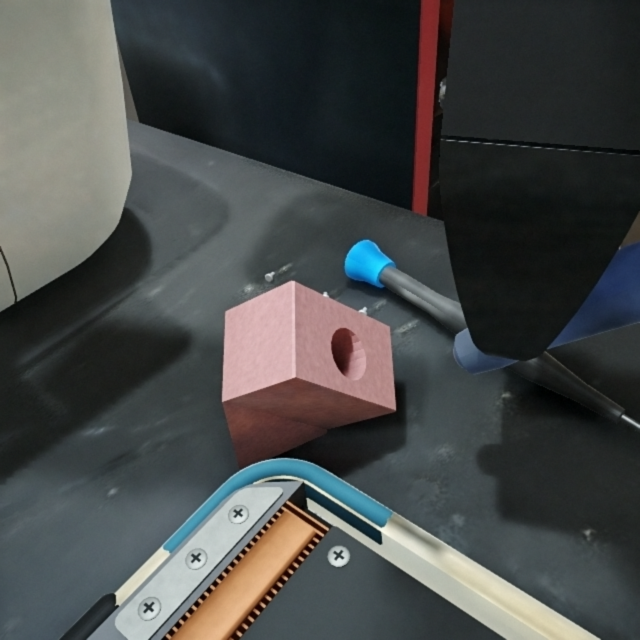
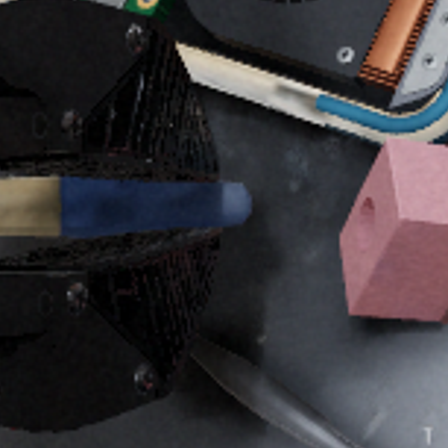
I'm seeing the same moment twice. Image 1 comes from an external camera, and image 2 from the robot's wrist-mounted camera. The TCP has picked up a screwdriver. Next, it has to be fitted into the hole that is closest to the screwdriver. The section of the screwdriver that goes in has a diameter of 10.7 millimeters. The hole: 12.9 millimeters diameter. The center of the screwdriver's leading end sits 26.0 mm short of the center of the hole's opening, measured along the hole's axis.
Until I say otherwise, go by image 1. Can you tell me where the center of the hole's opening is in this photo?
(349, 353)

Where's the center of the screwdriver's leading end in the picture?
(458, 357)

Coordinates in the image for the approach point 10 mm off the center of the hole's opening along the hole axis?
(382, 342)

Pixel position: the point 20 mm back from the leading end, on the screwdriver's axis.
(545, 321)

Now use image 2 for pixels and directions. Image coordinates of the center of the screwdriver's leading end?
(250, 204)

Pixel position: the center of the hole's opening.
(365, 225)

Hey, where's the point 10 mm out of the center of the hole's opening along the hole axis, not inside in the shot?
(324, 221)

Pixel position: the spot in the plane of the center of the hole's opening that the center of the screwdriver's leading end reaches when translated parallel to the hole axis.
(355, 216)

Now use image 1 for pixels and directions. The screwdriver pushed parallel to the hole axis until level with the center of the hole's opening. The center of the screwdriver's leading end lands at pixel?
(363, 385)

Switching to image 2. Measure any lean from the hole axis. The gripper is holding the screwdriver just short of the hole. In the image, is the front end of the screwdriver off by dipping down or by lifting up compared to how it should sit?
up

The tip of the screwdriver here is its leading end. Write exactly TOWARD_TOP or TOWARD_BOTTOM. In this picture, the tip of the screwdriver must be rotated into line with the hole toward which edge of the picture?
TOWARD_BOTTOM

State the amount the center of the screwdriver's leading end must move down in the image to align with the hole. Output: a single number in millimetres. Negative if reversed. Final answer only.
2.0

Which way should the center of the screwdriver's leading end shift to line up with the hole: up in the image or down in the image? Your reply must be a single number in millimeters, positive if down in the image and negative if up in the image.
2.0

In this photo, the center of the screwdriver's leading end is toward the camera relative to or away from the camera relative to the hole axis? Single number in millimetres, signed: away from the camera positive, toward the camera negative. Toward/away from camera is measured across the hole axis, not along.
8.3

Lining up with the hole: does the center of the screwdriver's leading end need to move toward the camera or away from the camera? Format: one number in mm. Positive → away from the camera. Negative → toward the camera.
-8.3

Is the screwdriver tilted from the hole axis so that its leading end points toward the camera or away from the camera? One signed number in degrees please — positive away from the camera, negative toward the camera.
3

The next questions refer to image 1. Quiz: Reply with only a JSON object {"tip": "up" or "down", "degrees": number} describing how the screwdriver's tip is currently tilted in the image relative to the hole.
{"tip": "down", "degrees": 5}
